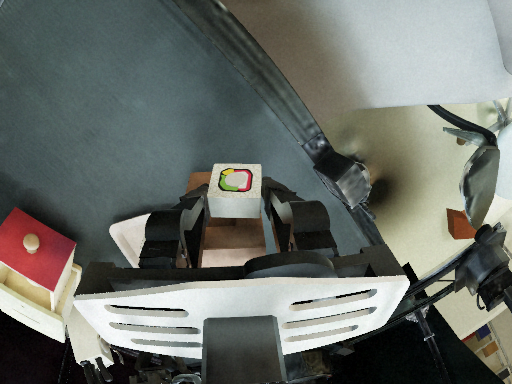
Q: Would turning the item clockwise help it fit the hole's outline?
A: No.

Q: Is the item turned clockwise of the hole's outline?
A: Yes.

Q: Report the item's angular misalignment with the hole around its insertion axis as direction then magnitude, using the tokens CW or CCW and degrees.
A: CW 5.2

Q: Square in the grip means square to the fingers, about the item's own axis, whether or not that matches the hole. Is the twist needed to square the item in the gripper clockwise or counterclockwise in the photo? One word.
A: counterclockwise

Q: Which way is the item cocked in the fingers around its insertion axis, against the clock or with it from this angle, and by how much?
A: With the clock, 5.5°

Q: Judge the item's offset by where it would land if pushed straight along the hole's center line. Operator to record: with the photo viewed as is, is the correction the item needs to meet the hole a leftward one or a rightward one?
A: Leftward

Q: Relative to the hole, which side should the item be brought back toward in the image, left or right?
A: Left

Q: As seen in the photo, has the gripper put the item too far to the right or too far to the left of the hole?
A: It has put it too far to the right.

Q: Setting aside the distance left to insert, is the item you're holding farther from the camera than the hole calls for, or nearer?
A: Nearer

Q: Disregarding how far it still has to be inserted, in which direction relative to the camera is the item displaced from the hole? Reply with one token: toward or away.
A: toward

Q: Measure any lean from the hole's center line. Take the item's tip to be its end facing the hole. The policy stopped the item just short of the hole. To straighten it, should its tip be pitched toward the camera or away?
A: Its tip should be pitched toward the camera.
